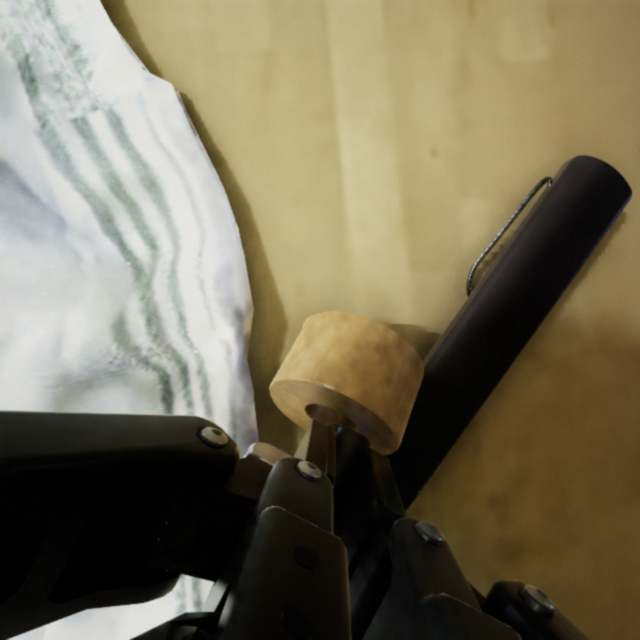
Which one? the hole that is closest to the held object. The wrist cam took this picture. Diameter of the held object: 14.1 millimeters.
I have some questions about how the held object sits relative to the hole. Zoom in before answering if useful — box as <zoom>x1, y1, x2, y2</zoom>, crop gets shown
<zoom>270, 350, 420, 500</zoom>
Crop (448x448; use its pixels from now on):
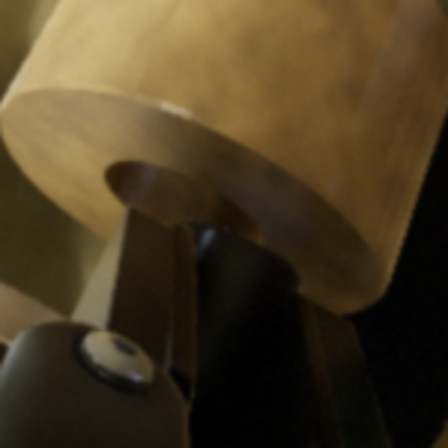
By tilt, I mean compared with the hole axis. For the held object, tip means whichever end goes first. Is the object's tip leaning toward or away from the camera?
It's leaning toward the camera.
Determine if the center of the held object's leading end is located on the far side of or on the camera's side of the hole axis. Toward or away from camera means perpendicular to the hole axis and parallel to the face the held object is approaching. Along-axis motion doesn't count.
camera's side
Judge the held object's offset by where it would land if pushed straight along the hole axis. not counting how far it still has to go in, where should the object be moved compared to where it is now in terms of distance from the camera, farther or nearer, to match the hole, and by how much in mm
farther, 3.1 mm
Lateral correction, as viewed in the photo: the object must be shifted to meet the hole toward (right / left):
Left
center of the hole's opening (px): [182, 209]
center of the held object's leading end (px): [240, 244]
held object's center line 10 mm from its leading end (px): [201, 339]
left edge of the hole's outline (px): [104, 172]
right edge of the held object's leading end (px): [306, 275]
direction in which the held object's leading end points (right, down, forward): [0.41, -0.80, 0.43]
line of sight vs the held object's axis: 76.8°
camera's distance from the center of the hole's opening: 13.0 cm
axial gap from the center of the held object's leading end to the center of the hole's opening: 0.19 cm
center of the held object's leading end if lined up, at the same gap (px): [175, 225]
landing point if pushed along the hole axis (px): [247, 228]
